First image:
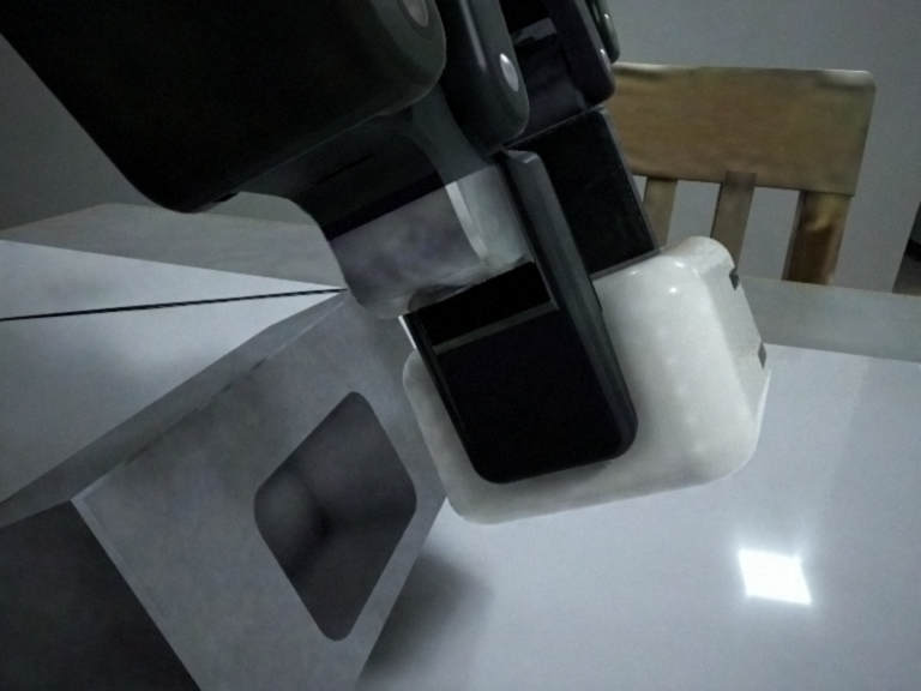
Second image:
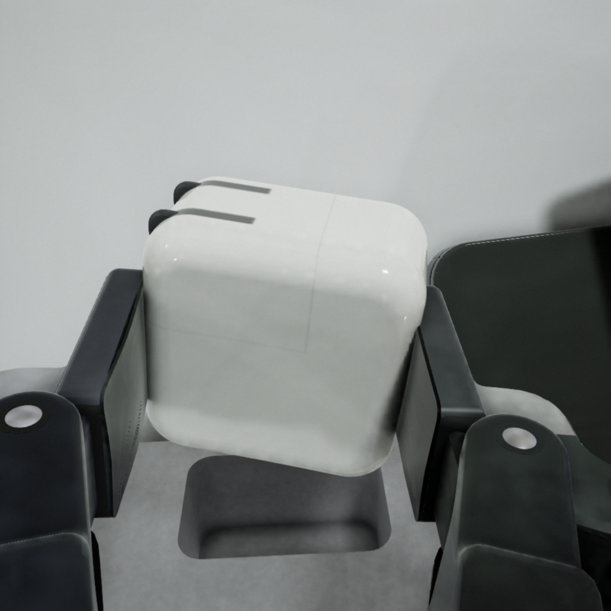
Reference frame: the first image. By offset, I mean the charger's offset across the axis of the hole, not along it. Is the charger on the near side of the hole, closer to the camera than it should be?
Yes
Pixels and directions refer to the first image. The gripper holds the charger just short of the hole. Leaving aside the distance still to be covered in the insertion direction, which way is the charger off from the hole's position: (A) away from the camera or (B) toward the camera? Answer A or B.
B
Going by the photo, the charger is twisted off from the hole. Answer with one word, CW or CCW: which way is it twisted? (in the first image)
CW
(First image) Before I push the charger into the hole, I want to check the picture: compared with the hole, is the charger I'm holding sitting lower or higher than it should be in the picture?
higher
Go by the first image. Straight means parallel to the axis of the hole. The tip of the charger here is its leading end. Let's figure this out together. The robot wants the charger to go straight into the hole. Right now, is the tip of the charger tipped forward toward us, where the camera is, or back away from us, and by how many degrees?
Back away from us, 7 degrees.
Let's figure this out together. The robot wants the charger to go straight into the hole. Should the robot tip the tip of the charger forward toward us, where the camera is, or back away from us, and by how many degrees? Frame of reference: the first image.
Forward toward us, 7 degrees.
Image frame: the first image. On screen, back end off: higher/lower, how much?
Lower, 3°
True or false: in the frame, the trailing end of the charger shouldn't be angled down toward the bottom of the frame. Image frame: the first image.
True
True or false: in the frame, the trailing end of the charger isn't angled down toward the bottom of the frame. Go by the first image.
False
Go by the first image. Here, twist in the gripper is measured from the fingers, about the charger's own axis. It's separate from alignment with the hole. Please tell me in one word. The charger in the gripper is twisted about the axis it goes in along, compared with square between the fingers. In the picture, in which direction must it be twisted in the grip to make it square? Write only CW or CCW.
CCW
